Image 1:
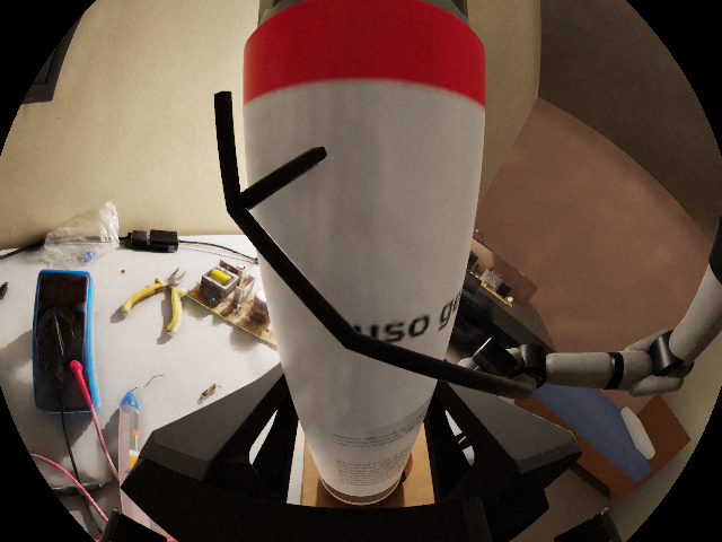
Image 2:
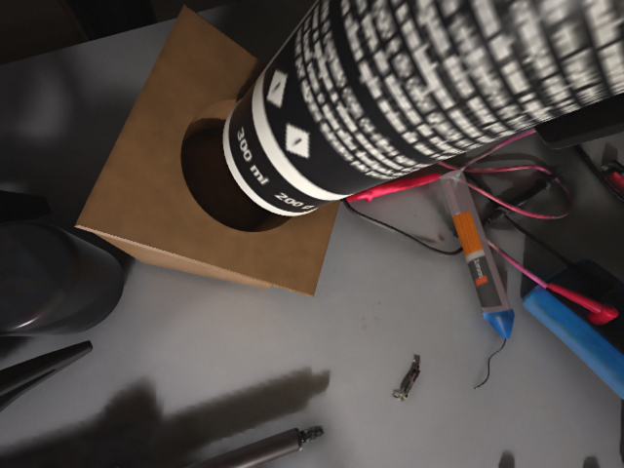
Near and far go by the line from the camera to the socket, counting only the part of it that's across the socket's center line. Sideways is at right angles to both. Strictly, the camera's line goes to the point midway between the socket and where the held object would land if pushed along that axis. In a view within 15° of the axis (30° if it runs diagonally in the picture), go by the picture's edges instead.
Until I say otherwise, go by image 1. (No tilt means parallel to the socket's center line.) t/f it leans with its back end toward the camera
true
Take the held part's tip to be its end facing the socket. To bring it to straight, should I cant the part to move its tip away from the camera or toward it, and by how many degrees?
Tip toward the camera, 9°
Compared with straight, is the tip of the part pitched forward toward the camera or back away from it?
The tip is pitched back away from the camera.
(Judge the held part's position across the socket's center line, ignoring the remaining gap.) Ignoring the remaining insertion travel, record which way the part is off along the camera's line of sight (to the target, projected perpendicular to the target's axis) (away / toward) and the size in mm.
Toward, 11.0 mm
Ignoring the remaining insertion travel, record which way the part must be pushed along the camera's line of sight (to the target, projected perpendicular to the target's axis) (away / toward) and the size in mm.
Away, 11.0 mm
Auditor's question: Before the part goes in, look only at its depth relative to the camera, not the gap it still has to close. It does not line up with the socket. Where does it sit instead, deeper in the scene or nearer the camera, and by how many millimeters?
Nearer the camera, 11.0 mm
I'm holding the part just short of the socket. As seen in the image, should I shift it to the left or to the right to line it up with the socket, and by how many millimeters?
To the right, 7.8 mm
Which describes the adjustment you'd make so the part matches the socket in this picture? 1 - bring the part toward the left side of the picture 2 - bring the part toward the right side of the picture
2
